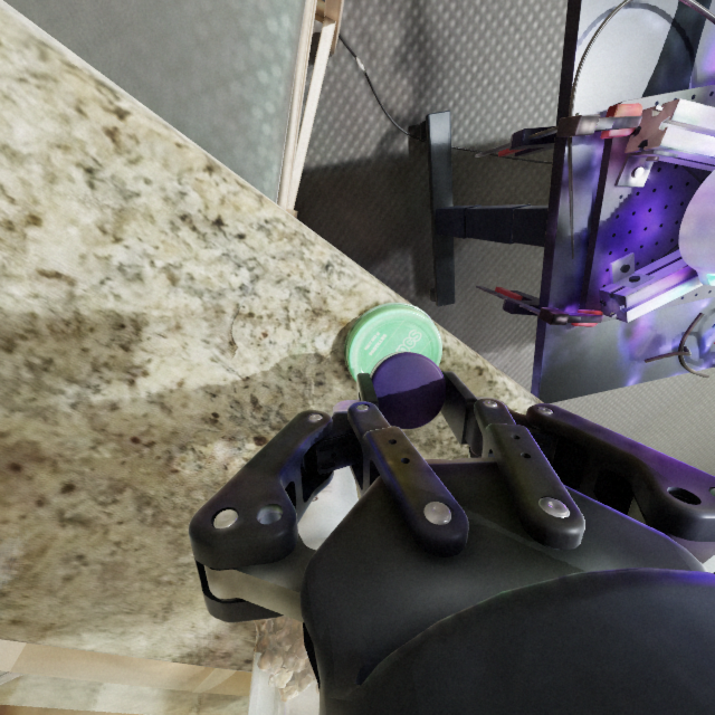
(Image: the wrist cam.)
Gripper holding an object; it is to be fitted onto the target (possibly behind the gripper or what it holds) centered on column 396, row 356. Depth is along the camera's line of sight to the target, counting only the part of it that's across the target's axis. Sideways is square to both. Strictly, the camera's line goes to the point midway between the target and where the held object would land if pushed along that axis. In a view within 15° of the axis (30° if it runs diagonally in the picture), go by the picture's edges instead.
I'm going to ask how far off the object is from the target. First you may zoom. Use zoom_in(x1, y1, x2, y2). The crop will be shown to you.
zoom_in(240, 260, 490, 510)
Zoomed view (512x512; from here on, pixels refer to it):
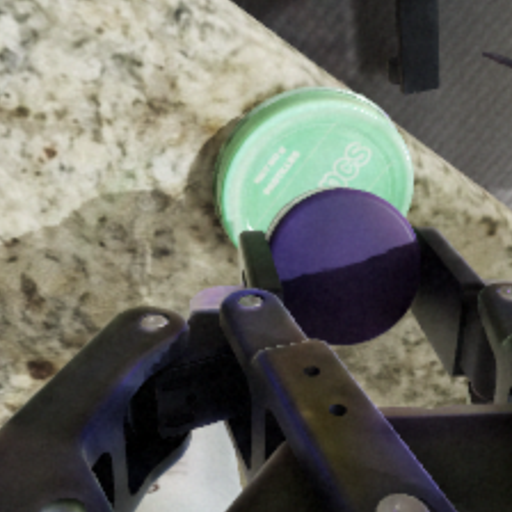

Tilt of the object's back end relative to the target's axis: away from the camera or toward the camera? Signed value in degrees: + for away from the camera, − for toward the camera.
-21.6

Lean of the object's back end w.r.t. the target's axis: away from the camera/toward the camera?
toward

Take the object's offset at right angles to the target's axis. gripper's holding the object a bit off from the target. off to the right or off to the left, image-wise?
to the left

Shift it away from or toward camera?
Away
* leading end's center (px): (333,259)
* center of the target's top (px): (319,196)
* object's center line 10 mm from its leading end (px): (340,265)
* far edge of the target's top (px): (360,267)
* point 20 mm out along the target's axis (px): (335,222)
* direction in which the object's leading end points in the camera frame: [-0.05, -0.06, 1.00]
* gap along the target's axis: 51.6 mm
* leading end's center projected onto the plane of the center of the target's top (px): (291,183)
